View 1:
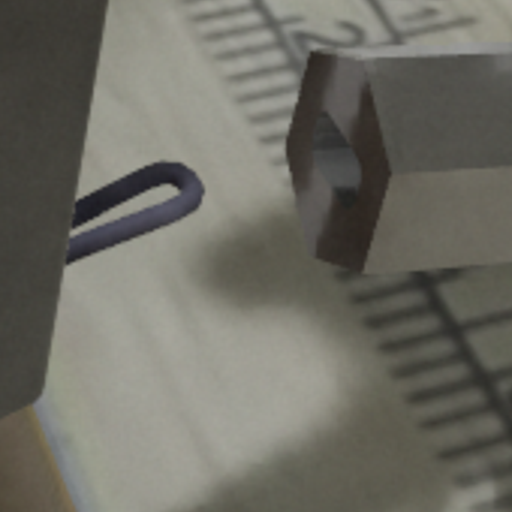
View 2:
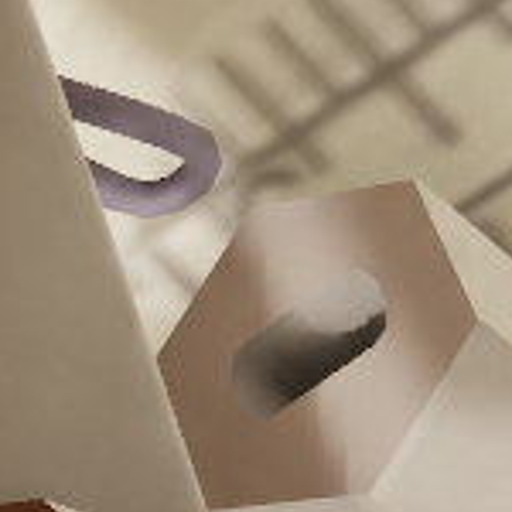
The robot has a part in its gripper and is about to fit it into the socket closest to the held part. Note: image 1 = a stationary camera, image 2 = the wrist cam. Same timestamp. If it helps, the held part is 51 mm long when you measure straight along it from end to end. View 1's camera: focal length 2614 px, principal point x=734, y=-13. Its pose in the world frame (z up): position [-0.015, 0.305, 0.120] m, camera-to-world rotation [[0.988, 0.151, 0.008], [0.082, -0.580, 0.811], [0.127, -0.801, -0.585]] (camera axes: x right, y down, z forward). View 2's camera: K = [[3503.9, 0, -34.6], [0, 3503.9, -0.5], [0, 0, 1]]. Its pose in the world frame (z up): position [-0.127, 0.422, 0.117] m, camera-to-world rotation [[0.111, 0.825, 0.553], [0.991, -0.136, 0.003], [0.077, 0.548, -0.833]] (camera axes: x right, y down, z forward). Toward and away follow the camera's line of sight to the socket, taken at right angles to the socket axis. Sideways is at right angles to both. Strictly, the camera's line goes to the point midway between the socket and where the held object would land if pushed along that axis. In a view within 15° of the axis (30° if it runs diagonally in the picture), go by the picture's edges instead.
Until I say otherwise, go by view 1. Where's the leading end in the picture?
x=196, y=176
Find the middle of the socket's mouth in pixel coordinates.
x=335, y=160
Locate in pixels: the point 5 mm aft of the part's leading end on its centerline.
x=133, y=205
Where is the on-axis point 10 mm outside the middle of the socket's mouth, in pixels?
x=190, y=169
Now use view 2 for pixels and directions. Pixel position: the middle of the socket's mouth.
x=308, y=344
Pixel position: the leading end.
x=209, y=187
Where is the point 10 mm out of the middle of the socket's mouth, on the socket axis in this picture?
x=164, y=232
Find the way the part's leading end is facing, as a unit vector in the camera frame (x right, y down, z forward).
[0.85, 0.35, 0.40]
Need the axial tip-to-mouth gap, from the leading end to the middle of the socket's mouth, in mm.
8.5
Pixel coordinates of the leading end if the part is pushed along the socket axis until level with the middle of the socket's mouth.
x=328, y=282
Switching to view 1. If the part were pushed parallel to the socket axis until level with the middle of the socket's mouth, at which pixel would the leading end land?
x=318, y=168
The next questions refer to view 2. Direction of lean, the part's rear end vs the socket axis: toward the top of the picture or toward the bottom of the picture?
down
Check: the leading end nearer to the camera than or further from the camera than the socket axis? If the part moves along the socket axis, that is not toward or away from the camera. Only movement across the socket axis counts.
further
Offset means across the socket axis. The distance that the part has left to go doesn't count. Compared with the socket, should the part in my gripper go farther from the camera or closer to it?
It should go closer to the camera.
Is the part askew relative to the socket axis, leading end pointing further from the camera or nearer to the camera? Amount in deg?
15° nearer
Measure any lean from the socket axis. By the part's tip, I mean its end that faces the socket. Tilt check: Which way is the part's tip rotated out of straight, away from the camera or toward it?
The tip is rotated 15° toward the camera.
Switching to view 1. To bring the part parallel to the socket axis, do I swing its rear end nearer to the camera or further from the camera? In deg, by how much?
11° further
